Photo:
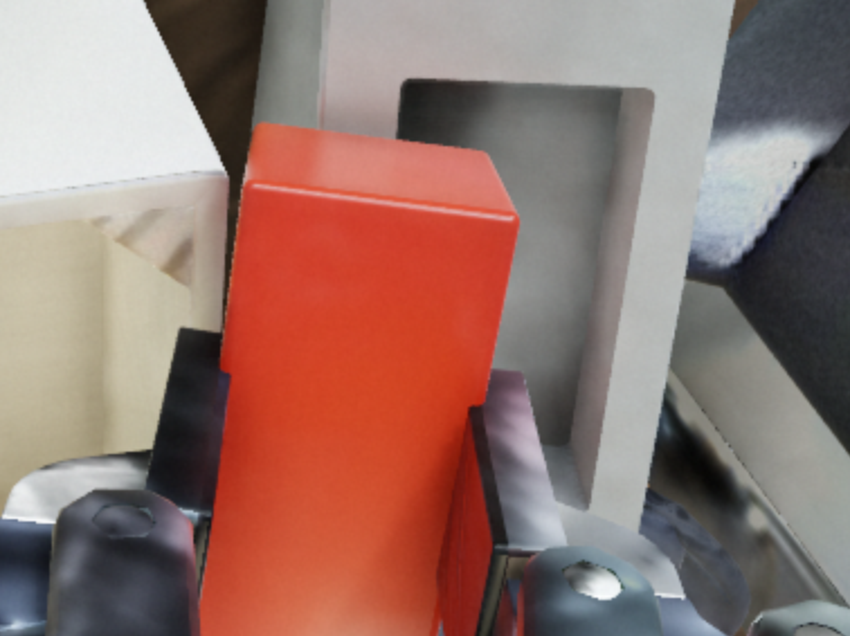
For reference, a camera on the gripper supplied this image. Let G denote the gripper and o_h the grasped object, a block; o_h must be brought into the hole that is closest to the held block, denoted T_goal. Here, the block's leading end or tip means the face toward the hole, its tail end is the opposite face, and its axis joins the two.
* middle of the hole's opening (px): (501, 311)
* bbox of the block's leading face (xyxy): [198, 117, 490, 575]
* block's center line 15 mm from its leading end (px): (340, 406)
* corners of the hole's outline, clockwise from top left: (401, 76), (657, 88), (588, 515), (367, 504)
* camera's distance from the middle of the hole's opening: 18.7 cm
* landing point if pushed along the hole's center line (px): (336, 348)
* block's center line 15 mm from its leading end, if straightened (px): (337, 418)
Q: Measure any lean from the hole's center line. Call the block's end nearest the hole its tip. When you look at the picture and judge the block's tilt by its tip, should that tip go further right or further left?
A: The tip should go further right.
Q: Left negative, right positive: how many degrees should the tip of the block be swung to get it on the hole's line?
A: 2.1°
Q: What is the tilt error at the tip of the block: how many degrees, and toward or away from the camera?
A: 6.0° away from the camera
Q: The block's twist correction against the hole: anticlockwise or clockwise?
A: The twist correction is anticlockwise.
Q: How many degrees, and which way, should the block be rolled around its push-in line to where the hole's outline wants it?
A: 5.2° counterclockwise.
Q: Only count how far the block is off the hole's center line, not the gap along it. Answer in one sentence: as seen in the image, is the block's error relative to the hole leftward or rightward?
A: Its error is leftward.
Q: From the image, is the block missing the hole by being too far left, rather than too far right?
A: Yes
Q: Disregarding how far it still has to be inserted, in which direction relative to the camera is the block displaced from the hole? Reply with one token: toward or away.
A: away
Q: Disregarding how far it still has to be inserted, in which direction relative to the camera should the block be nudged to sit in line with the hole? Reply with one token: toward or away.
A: toward
